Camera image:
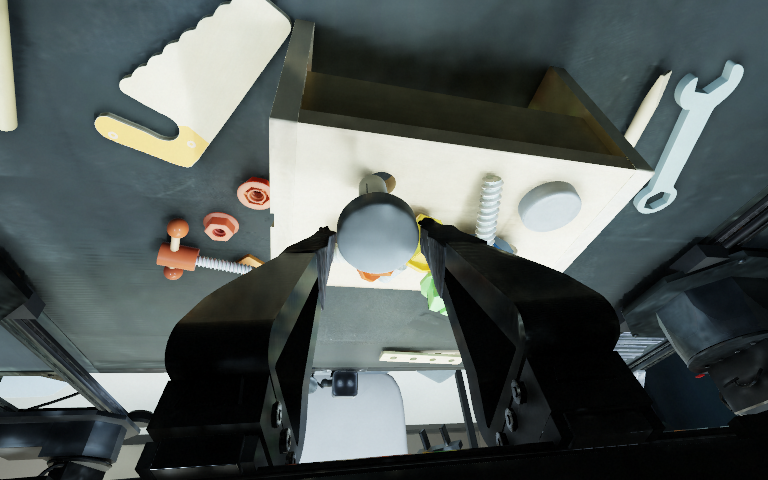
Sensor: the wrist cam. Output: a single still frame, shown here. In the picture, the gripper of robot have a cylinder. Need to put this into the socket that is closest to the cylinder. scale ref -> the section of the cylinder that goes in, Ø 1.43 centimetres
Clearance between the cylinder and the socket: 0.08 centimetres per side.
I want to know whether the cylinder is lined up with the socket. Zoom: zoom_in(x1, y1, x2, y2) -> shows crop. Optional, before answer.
zoom_in(280, 130, 450, 300)
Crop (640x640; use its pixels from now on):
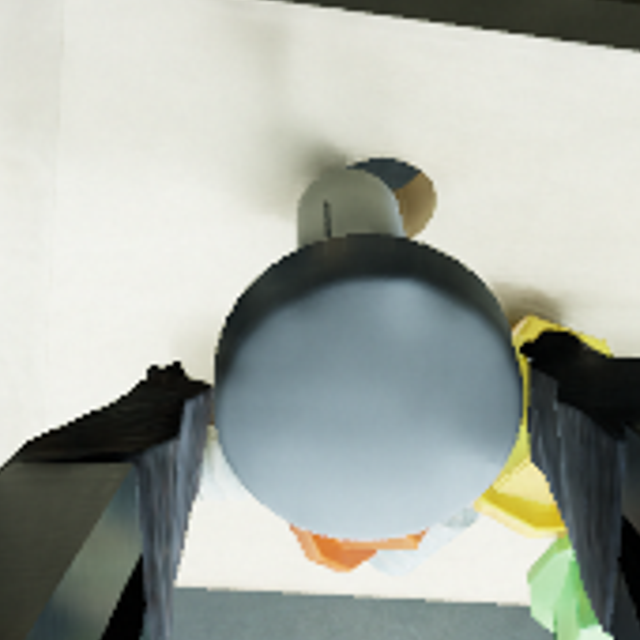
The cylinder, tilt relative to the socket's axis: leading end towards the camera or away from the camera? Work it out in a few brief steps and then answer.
If it were straight, the cylinder would be seen about 41° from end-on
It's seen about 22° from end-on
Its tail end leans 41 - 22 = 19° towards the camera, so its leading end points away from the camera
Final answer: Away
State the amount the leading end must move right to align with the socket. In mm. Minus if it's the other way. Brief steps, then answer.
Leading end at (347, 216), socket at (379, 204)
Gap along the axis ≈ 4.1 mm
Pushed straight in, it lands at (345, 197)
Its miss has a component of 32.7 px left
Scale that way ≈ 7.21 px/mm
Offset = 32.7 / 7.21 = 4.5 mm
Final answer: 4.5
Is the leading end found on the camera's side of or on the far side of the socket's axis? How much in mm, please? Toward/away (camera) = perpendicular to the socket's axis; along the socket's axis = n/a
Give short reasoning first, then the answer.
Leading end at (347, 216), socket at (379, 204)
Gap along the axis ≈ 4.1 mm
Pushed straight in, it lands at (345, 197)
Its miss has a component of 10.5 px towards the camera
Scale that way ≈ 5.55 px/mm
Offset = 10.5 / 5.55 = 1.9 mm
Final answer: Camera's side, 1.9 mm
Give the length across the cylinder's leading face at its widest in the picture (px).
103 px
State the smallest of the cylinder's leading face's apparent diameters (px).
96 px
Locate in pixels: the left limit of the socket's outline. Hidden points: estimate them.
(321, 210)
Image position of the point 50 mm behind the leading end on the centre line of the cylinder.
(367, 393)
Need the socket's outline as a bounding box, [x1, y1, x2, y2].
[320, 157, 436, 247]
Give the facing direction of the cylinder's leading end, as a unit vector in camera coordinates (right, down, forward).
[-0.07, -0.50, 0.87]
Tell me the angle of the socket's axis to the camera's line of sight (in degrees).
41 degrees
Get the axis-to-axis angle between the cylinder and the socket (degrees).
19 degrees
